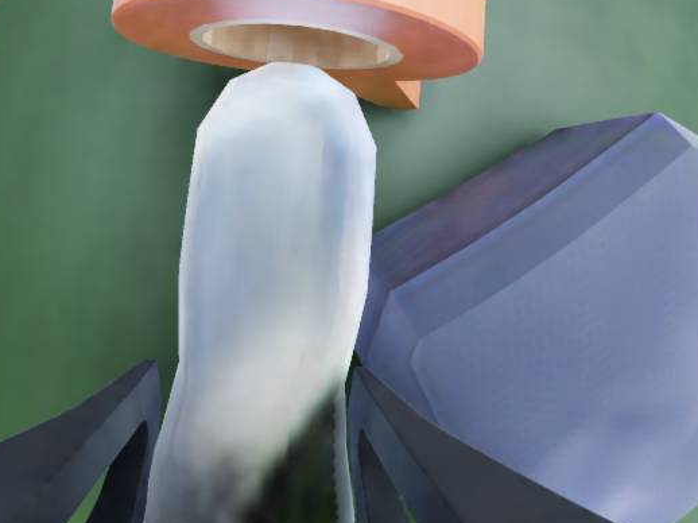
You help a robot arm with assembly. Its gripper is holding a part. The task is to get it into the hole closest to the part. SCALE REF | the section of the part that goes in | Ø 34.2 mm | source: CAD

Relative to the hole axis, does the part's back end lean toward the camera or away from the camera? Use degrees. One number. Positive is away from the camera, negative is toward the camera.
1
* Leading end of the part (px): [294, 67]
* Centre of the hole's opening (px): [295, 48]
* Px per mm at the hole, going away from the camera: 1.1
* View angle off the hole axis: 78 degrees
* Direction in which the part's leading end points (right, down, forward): [0.11, -0.99, -0.12]
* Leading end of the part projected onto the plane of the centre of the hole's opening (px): [295, 50]
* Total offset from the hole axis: 2 mm
